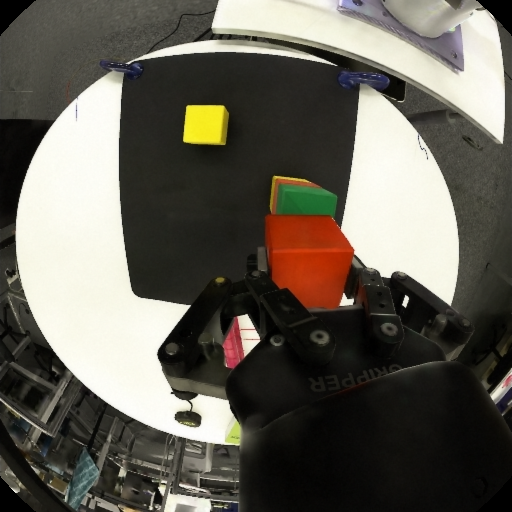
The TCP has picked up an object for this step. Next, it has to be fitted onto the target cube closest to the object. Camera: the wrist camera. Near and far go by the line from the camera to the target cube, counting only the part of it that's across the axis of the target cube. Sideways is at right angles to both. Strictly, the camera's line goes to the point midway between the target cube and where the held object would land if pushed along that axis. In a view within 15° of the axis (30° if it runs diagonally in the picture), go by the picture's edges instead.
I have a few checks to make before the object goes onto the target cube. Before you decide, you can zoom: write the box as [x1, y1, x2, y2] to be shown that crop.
[240, 150, 410, 320]
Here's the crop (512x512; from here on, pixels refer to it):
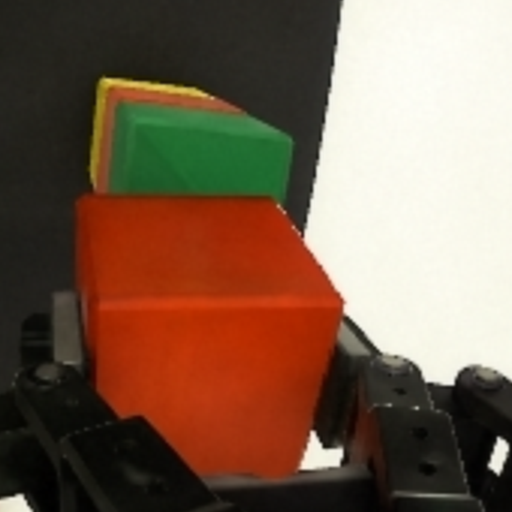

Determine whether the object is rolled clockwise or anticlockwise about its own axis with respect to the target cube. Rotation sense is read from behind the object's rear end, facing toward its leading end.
anticlockwise

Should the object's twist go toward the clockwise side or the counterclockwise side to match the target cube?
clockwise

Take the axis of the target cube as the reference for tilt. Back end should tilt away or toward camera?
toward

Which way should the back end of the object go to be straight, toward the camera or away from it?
Toward the camera, by 8°.

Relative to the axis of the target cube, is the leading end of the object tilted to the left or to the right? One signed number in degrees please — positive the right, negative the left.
5

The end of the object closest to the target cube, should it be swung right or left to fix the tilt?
It should be swung left.

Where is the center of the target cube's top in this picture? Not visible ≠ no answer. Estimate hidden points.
(205, 209)

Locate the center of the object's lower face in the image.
(171, 281)

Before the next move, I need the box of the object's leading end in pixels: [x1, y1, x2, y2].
[76, 192, 275, 359]

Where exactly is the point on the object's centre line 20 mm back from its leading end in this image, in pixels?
(184, 323)

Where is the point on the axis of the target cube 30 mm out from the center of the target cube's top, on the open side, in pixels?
(229, 240)

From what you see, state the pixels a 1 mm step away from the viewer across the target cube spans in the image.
3.2

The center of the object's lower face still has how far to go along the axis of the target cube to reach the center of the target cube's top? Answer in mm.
Can't tell exactly at this size: roughly 14 to 36 mm. A closer look would settle it.

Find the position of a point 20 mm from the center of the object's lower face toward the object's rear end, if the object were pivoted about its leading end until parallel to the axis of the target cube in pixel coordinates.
(185, 311)

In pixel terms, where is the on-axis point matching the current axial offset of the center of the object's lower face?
(228, 238)

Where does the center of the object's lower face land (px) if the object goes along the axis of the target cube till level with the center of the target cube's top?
(156, 246)
